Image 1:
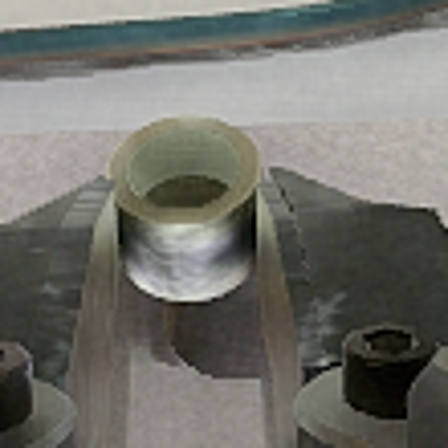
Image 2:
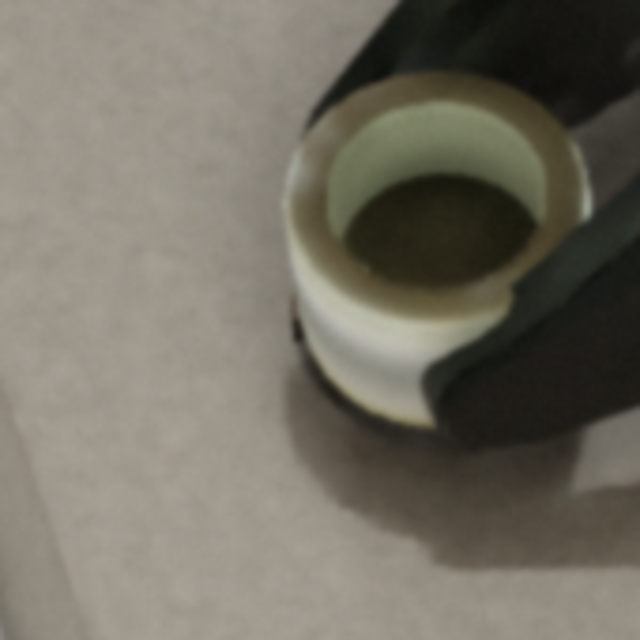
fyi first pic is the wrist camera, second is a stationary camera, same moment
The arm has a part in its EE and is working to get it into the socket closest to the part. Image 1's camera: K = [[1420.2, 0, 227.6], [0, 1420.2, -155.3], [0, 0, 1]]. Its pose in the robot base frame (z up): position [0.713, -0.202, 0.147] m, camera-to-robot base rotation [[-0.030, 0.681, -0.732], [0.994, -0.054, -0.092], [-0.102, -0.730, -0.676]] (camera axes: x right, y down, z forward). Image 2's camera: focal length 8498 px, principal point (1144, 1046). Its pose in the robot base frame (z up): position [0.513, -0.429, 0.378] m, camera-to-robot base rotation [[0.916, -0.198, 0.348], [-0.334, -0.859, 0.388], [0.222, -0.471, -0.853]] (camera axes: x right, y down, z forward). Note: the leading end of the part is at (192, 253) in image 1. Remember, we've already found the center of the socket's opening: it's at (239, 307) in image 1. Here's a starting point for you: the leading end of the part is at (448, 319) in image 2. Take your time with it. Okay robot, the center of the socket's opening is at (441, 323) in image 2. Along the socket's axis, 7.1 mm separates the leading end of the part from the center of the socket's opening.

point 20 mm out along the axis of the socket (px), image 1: (218, 196)
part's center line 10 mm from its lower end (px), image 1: (184, 179)
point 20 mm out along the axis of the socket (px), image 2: (502, 102)
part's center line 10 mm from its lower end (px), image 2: (438, 212)
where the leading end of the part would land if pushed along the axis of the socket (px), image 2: (426, 395)
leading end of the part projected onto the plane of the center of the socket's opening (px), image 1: (200, 289)
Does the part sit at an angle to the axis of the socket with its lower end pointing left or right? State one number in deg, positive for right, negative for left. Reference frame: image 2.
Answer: 11
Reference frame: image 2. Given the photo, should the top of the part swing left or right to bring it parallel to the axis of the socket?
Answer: right
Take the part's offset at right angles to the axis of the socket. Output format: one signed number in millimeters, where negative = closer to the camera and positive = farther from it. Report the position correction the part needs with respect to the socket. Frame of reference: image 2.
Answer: 4.5
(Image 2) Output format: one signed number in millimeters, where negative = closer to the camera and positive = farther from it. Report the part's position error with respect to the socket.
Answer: -4.5
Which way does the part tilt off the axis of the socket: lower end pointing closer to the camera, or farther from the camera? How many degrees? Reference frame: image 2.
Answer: farther, 4°
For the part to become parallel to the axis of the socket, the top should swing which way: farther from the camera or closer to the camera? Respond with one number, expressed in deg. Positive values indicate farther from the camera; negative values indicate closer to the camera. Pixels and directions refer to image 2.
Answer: 4
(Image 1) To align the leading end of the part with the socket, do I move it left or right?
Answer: right
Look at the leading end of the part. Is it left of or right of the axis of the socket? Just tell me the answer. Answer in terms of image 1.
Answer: left
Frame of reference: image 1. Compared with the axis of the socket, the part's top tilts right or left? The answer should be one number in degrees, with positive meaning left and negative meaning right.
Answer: -4
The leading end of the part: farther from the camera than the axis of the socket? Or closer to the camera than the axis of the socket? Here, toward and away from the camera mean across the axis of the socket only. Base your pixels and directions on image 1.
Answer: farther
